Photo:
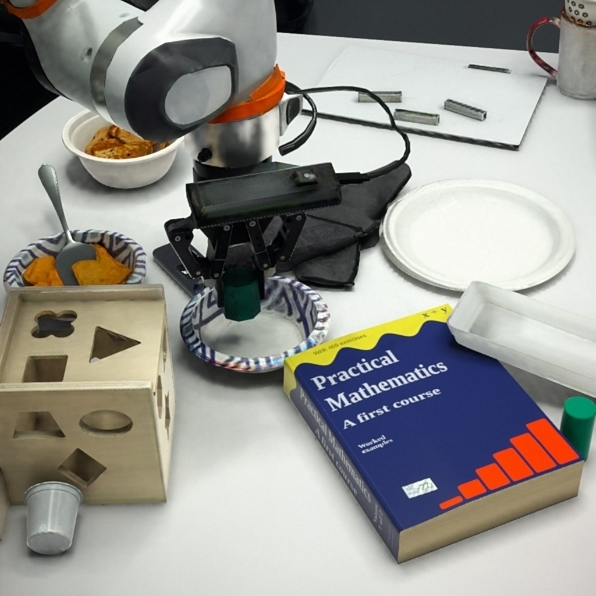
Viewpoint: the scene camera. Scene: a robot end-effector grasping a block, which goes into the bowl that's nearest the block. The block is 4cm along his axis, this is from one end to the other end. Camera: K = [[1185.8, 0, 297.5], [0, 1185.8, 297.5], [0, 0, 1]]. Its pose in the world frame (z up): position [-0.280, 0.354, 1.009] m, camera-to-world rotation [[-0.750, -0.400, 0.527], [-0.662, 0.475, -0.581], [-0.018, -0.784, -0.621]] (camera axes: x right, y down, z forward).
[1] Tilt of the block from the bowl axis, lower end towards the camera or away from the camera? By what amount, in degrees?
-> 8 deg towards
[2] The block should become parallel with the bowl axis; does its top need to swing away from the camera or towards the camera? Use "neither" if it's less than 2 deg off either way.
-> Towards
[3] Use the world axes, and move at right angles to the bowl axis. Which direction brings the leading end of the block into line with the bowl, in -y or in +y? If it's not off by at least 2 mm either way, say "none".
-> -y
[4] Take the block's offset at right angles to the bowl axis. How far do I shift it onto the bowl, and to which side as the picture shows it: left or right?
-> 13.0 mm to the right
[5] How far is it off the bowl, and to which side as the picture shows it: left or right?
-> 13.0 mm to the left
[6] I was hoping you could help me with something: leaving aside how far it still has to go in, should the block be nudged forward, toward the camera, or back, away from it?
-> forward
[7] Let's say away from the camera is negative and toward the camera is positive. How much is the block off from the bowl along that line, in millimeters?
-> -5.3 mm
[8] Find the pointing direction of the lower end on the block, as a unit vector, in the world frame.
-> [-0.12, 0.08, -0.99]
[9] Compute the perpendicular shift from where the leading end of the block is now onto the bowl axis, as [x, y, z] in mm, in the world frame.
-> [-12.9, -5.6, 0.0]
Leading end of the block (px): [241, 311]
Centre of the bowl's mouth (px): [254, 316]
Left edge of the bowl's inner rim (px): [191, 320]
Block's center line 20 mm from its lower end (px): [239, 294]
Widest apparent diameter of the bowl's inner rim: 125 px
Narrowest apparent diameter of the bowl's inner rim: 79 px
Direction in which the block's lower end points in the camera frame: [0.06, 0.86, 0.50]
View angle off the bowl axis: 51 deg
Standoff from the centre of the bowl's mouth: 3.4 mm
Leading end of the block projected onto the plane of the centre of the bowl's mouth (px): [241, 314]
